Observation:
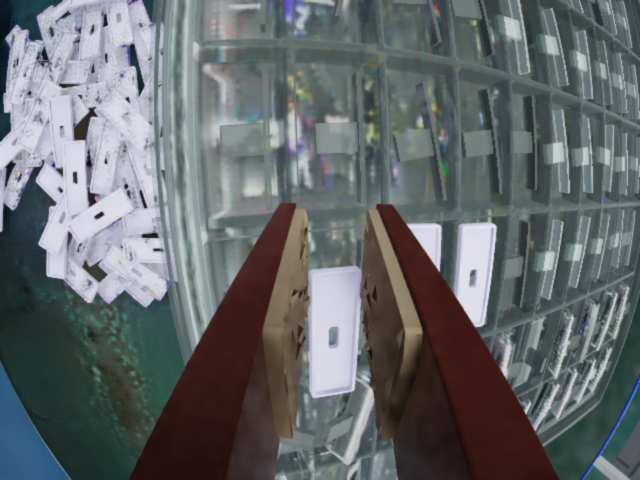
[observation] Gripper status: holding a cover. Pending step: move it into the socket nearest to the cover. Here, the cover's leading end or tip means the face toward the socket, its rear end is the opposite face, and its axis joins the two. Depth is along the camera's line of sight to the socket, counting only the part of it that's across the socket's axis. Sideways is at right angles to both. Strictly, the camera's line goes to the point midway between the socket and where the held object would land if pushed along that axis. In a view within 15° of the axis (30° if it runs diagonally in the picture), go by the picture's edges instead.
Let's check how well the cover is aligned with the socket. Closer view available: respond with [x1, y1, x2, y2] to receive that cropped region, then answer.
[190, 180, 490, 480]
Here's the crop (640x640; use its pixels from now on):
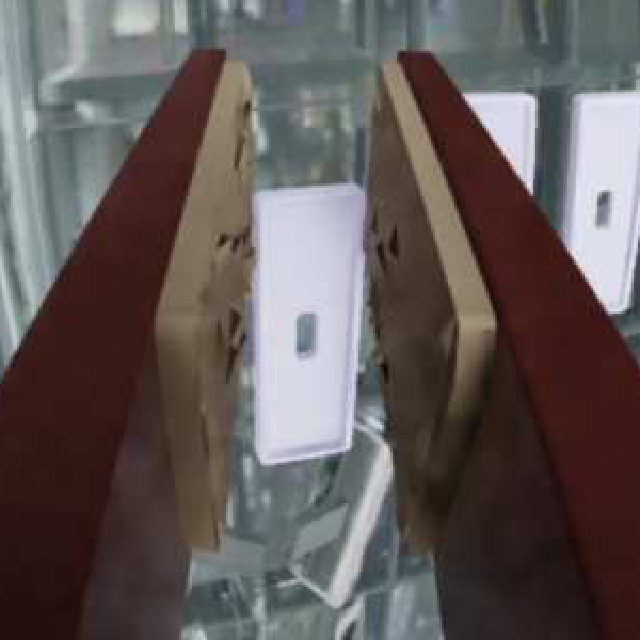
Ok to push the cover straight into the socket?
Not yet. Shift the cover 0.67 cm right and 0.17 cm towards the camera. Then guide it straight in.
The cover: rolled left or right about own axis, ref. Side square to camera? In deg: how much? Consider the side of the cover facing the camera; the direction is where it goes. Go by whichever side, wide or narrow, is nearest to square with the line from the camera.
25° right
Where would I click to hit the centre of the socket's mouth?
(330, 270)
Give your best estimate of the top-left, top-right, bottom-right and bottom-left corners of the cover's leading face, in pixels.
(250, 190), (358, 180), (343, 436), (254, 451)
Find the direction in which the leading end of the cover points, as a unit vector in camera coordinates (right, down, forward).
[-0.25, -0.26, 0.93]
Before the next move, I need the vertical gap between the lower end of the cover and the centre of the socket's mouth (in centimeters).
0.48
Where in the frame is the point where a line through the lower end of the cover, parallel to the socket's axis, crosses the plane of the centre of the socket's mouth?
(291, 310)
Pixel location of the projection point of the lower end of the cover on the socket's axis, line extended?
(343, 287)
